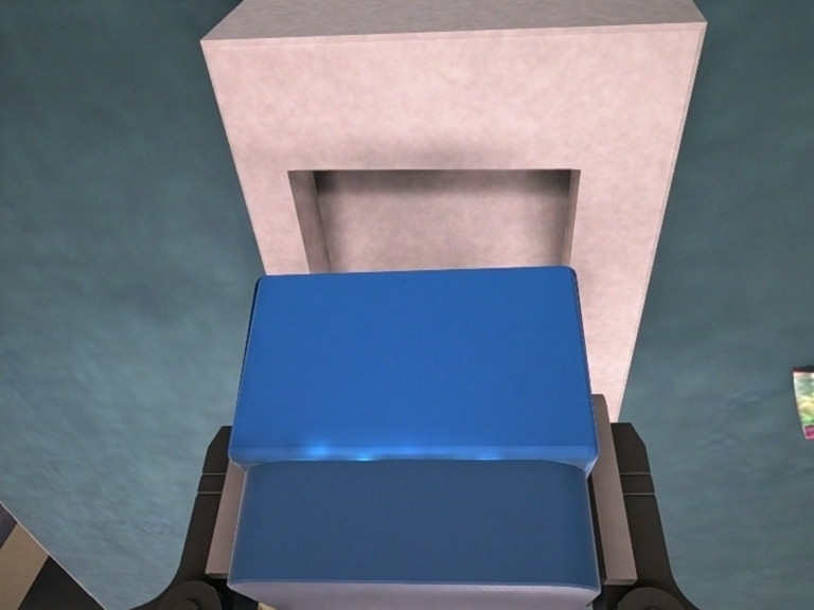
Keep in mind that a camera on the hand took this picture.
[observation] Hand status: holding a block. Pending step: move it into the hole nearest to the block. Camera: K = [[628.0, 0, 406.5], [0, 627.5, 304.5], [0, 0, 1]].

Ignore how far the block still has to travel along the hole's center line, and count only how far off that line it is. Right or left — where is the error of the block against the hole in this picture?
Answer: Left
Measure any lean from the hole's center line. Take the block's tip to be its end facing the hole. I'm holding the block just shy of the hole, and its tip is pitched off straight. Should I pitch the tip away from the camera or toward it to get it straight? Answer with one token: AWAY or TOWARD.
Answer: AWAY
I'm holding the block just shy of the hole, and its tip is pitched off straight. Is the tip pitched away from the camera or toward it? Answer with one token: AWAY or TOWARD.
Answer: TOWARD
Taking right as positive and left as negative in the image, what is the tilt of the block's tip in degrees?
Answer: -7.0°
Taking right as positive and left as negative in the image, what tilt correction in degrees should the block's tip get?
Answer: 7.0°
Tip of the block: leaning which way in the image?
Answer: Left
